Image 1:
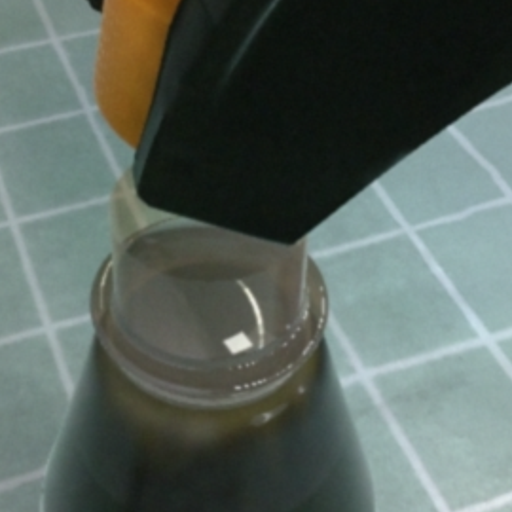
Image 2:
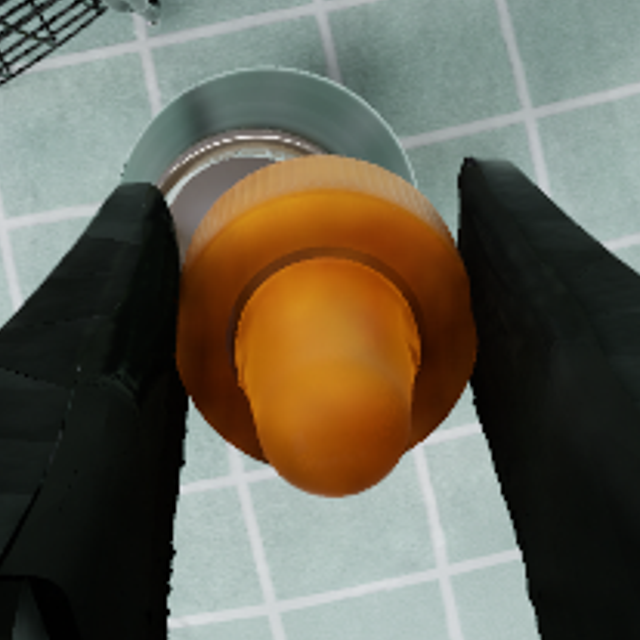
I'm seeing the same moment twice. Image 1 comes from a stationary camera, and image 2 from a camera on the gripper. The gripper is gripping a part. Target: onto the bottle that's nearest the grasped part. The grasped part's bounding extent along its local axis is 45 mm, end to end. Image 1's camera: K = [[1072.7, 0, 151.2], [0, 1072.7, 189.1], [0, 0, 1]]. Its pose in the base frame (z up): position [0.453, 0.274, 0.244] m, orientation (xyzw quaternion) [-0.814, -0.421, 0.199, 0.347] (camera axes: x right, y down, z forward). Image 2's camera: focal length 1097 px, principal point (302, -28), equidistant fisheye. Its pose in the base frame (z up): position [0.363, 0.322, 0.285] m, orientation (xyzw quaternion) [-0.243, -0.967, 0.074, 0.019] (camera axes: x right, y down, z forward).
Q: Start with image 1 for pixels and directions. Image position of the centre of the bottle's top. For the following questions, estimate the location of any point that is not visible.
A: (208, 281)
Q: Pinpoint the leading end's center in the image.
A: (219, 98)
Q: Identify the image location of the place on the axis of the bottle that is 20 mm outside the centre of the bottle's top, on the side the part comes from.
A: (209, 169)
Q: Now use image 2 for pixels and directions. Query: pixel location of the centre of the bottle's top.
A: (254, 248)
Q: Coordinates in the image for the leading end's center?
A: (322, 291)
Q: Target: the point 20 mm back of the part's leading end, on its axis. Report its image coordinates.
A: (327, 347)
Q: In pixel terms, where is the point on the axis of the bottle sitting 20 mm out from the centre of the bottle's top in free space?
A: (246, 265)
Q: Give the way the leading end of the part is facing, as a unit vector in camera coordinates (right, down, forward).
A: [-0.01, 0.02, 1.00]
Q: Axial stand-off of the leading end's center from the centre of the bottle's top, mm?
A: 23.8 mm
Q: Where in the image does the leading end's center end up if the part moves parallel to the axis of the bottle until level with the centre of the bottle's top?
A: (319, 267)
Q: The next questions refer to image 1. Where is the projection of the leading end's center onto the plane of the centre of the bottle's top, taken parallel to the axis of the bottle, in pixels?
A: (217, 233)
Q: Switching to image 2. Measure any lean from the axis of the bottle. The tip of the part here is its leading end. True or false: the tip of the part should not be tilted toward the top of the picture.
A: True
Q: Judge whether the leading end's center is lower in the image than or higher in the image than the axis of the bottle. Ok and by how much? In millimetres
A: 2.6 mm lower
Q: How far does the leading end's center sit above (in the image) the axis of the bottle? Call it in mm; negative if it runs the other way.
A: -2.6
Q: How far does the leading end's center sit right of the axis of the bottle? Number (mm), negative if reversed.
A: 8.7
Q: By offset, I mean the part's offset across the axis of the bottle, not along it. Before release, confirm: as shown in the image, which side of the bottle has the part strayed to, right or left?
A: Right
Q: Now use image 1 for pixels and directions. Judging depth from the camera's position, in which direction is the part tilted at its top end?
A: Away from the camera's position
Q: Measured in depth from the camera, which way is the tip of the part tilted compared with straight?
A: Toward the camera
